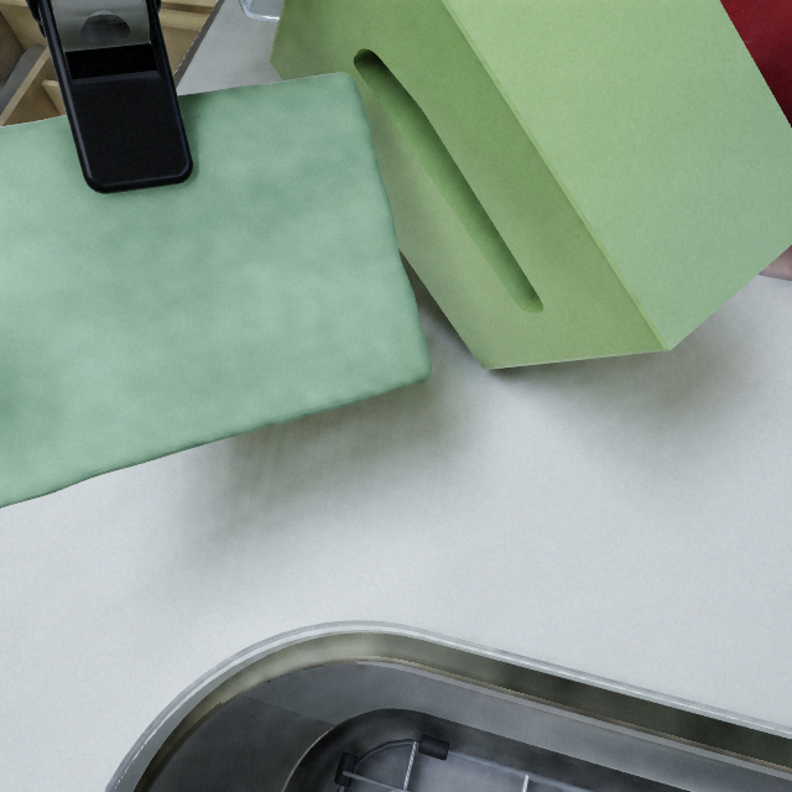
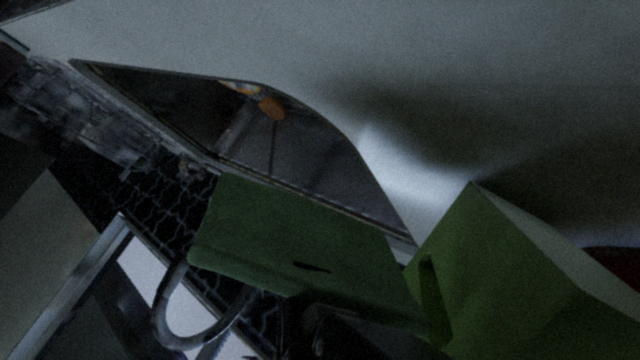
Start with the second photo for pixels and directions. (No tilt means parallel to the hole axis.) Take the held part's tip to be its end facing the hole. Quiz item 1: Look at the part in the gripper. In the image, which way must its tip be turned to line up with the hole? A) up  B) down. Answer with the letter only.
B
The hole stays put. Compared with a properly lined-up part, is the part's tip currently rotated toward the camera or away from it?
The tip is rotated 18° away from the camera.
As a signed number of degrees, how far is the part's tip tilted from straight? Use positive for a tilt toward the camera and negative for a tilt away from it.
-18°
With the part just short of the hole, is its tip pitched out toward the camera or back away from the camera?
Back away from the camera
